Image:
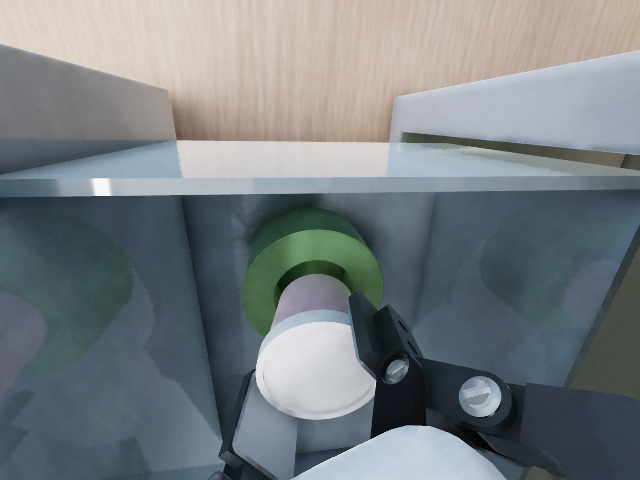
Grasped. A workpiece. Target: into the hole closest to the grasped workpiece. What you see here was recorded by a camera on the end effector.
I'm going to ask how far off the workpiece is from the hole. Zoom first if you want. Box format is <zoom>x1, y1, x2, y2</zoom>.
<zoom>260, 220, 450, 410</zoom>
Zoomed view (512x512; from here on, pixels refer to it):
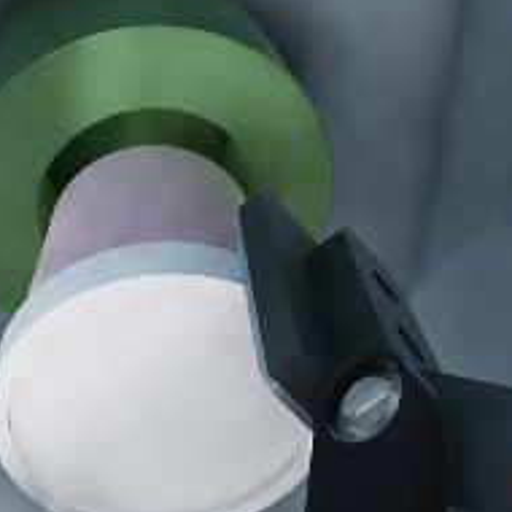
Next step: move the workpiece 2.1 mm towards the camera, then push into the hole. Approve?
Not yet. Swing the workpiece's rear end 4° right, pivoting on its leading end. Then make that move, and guide it straight in.
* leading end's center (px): (151, 233)
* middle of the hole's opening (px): (148, 206)
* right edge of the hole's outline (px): (256, 183)
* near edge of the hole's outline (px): (128, 110)
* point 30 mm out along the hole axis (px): (166, 294)
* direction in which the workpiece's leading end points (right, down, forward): [-0.05, -0.38, 0.93]
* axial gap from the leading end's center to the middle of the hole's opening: 7.1 mm
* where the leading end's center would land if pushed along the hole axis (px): (147, 214)
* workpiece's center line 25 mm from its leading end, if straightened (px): (167, 311)
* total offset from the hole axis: 2.1 mm
